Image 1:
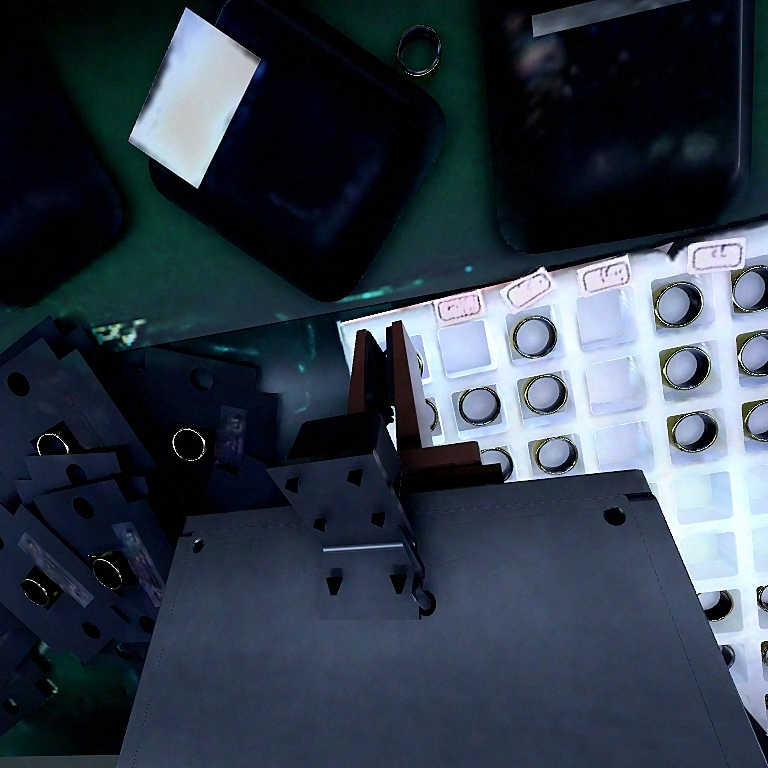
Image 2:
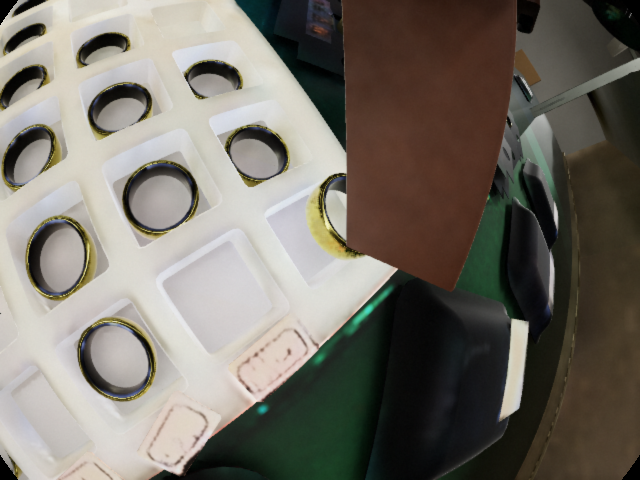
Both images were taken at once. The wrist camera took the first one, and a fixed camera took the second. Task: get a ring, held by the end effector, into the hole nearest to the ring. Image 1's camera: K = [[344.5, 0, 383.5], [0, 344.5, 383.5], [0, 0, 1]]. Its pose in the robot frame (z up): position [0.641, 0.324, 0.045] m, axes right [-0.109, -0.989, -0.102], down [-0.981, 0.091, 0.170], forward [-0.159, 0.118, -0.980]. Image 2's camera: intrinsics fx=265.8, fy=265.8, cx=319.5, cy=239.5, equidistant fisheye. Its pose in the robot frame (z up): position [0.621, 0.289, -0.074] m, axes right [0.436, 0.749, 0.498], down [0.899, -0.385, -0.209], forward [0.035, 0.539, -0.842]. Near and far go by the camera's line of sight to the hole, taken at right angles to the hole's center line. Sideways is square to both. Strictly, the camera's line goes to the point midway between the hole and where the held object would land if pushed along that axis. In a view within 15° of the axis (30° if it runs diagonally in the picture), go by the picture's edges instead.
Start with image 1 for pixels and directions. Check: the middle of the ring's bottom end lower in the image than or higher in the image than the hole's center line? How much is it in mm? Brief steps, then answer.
Leading end at (401, 365), hole at (402, 363)
Gap along the axis ≈ 11.7 mm
Pushed straight in, it lands at (402, 363)
Its miss has a component of 0.0 px toward the bottom of the picture
Scale that way ≈ 1.8 px/mm
Offset = 0.0 / 1.8 = 0.0 mm
Answer: 0.0 mm
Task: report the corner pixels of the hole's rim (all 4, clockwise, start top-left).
(373, 344), (421, 333), (432, 381), (384, 391)
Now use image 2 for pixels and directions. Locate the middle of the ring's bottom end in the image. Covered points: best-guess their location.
(340, 221)
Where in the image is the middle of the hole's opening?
(319, 231)
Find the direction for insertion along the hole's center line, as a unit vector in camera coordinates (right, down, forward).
[-0.50, 0.21, 0.84]
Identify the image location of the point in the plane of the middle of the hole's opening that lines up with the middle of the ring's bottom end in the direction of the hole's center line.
(320, 230)
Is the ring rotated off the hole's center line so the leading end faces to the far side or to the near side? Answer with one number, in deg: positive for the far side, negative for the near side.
-5
